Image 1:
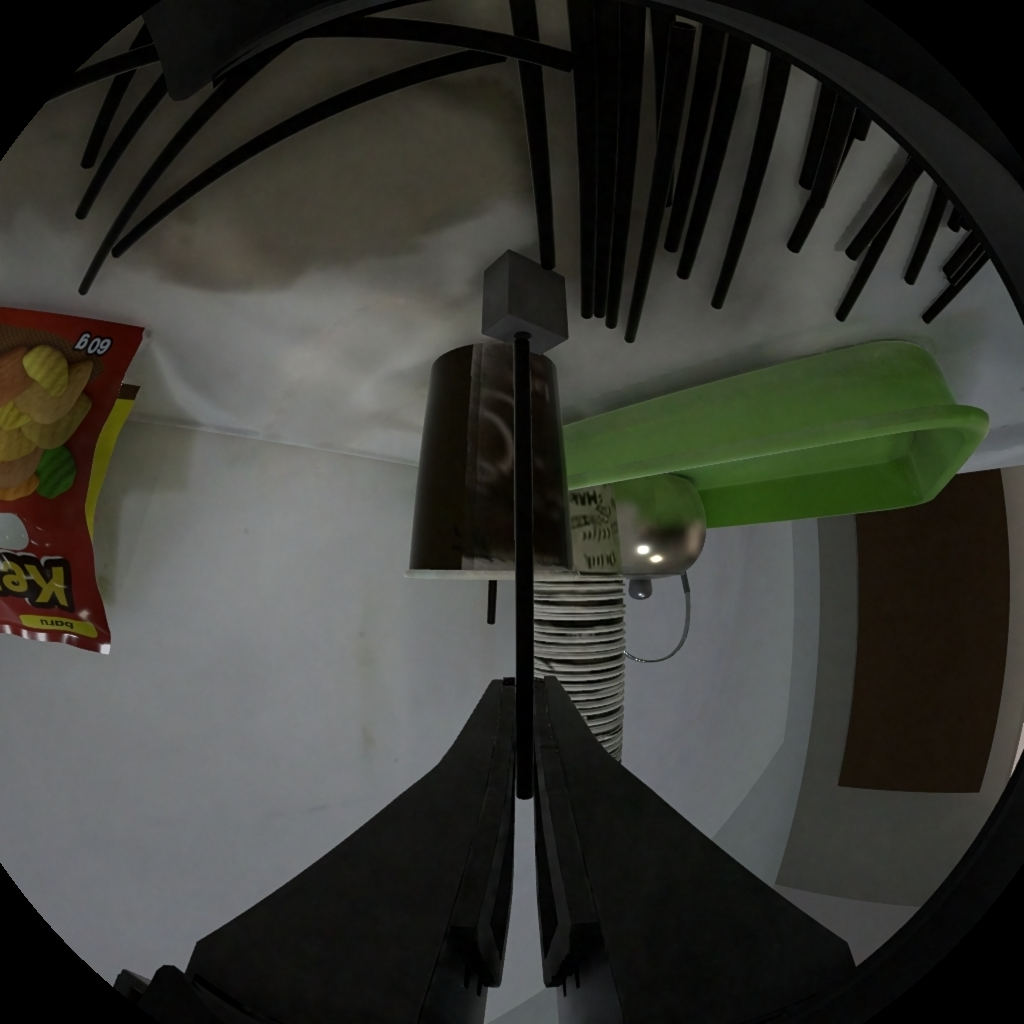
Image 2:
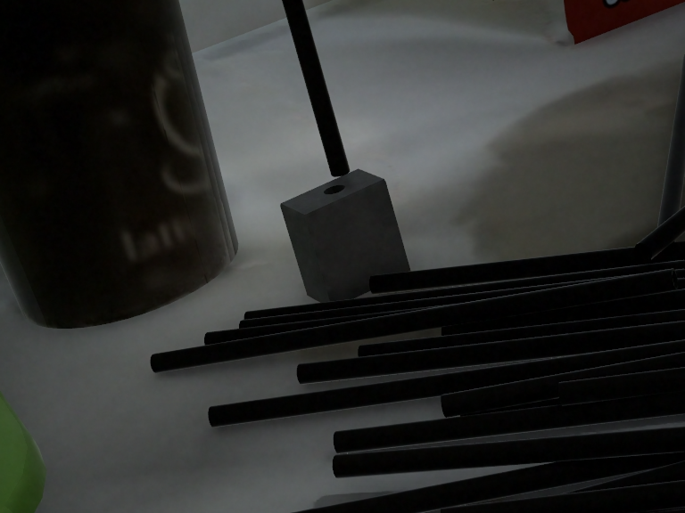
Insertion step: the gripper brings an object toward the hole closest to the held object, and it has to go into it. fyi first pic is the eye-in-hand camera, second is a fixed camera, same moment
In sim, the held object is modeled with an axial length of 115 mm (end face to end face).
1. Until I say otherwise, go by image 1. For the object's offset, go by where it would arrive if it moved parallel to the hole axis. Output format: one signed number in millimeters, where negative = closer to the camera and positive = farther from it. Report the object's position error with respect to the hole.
-3
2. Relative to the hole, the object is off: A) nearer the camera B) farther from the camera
A
